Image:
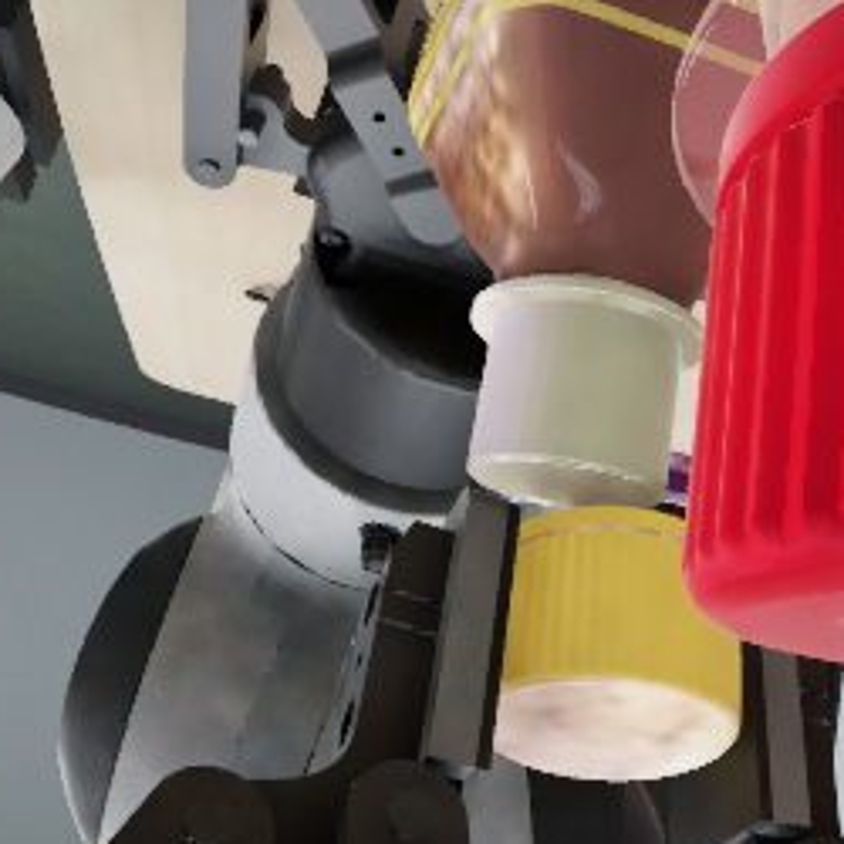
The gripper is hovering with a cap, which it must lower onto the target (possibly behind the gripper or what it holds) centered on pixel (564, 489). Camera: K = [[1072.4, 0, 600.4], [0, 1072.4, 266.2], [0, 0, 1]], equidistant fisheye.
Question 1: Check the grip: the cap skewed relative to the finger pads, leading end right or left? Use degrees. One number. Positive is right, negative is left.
0
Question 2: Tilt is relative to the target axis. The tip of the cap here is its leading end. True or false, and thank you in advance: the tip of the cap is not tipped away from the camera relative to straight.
False
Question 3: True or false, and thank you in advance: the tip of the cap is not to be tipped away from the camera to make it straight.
True
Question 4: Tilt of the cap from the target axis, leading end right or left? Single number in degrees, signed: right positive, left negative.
-3
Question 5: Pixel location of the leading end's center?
[612, 577]
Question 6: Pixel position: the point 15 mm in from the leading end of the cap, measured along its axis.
[606, 681]
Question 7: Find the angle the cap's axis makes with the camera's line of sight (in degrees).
58
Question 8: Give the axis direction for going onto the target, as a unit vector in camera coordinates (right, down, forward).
[0.14, -0.89, 0.43]
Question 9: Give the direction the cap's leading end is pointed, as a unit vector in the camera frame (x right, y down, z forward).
[0.05, -0.66, 0.75]
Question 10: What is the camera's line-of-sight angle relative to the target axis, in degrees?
77
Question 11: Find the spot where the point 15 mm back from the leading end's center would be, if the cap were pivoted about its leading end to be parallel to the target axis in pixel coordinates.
[596, 692]
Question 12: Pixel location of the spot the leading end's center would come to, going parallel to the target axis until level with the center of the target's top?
[623, 501]
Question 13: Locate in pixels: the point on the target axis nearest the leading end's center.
[552, 565]
